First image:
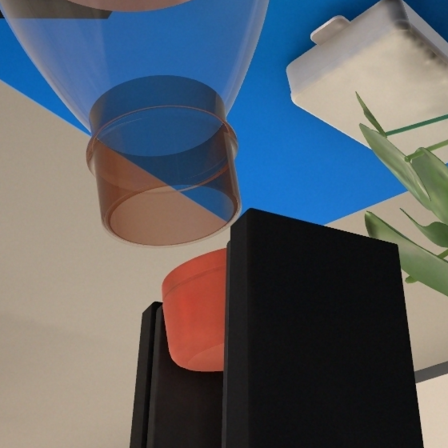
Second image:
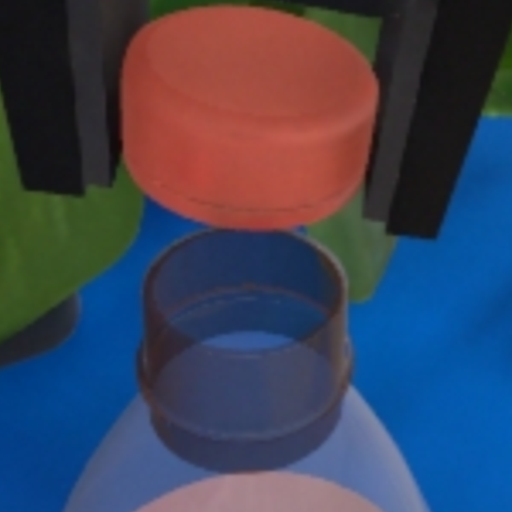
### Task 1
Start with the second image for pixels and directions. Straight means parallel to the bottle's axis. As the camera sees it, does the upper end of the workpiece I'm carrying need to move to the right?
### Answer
No
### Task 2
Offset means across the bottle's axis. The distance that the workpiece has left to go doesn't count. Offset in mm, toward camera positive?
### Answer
-11.6 mm
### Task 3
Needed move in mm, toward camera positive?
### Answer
11.6 mm
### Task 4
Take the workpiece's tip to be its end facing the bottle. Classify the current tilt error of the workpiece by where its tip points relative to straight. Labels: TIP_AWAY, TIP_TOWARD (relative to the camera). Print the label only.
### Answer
TIP_TOWARD
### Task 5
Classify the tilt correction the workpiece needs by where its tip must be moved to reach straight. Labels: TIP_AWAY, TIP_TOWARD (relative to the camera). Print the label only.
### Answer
TIP_AWAY
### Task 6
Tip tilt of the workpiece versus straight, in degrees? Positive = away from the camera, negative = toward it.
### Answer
-2.2°
